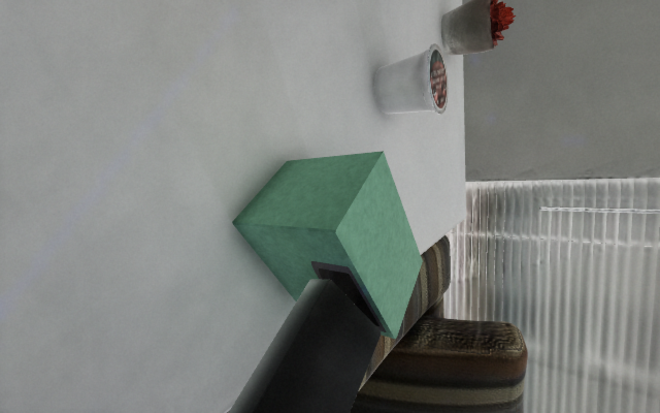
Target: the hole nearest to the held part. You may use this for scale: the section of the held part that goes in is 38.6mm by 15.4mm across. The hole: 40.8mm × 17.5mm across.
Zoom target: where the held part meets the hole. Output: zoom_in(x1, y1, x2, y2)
zoom_in(250, 183, 480, 413)
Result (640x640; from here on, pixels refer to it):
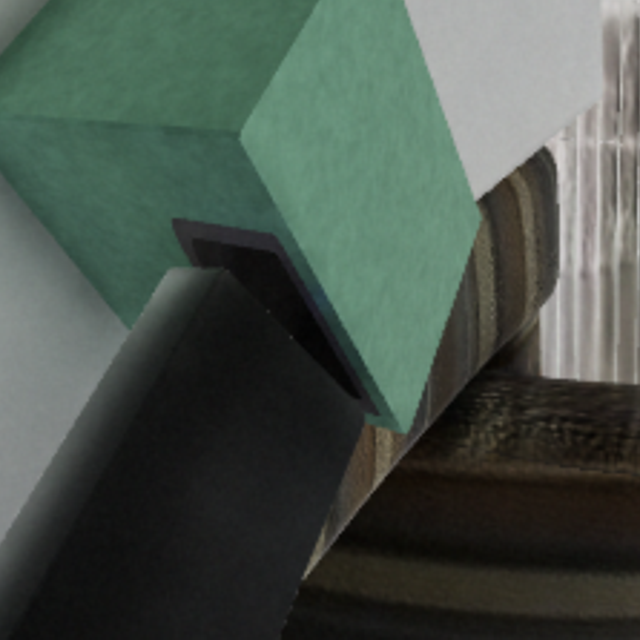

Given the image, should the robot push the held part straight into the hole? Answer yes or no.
No. Roll the held part 16° clockwise, as seen from its rear end. Then push it straight in.

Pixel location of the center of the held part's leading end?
[267, 339]

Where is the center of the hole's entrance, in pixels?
[275, 321]

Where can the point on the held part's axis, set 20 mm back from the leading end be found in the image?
[206, 458]

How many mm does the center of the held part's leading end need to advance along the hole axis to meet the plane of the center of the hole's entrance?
3 mm

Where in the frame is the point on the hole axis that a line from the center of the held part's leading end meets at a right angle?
[267, 338]

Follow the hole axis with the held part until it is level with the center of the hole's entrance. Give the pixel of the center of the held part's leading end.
[276, 322]
